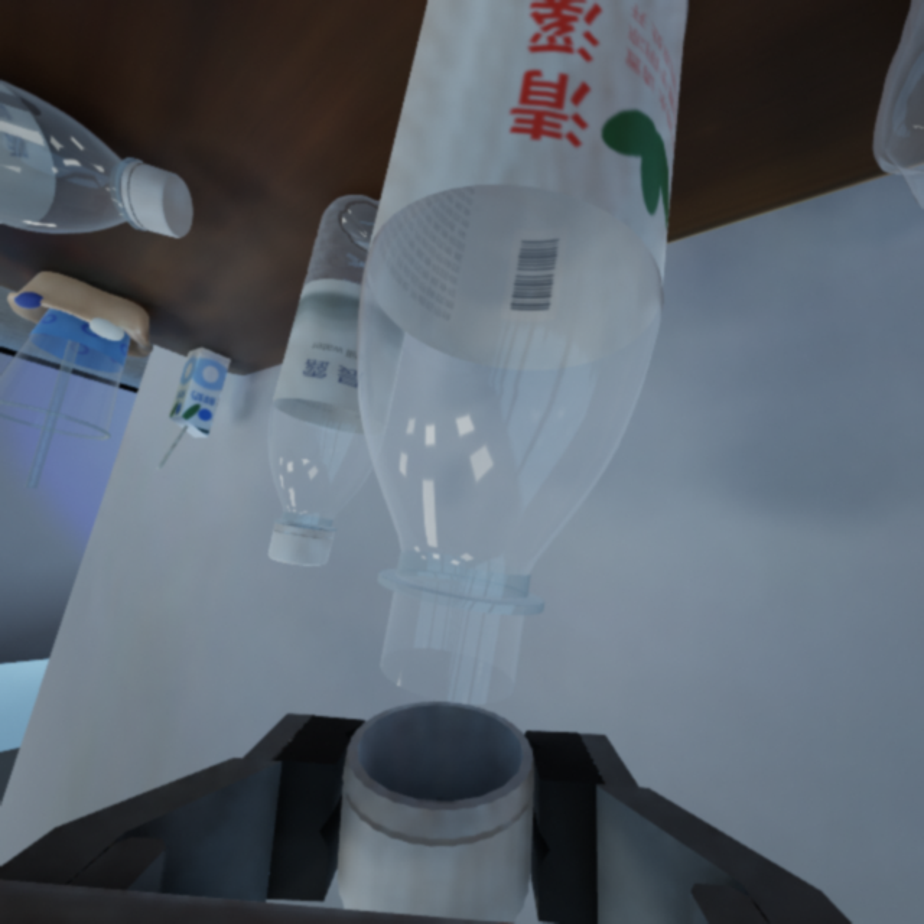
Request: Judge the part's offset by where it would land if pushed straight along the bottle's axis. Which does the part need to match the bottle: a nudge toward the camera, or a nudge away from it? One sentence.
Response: It needs a nudge away from the camera.

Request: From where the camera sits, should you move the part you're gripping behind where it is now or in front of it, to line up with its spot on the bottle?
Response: Behind

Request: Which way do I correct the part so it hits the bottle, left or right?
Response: left

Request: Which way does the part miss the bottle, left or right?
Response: right

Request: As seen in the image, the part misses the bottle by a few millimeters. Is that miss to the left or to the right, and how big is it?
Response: To the right, 0.9 mm

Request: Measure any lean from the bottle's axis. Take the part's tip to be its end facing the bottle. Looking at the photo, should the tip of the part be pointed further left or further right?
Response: It should be pointed further right.

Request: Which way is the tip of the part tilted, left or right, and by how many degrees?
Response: Left, 7 degrees

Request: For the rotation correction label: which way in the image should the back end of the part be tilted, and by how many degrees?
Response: Left, 7°
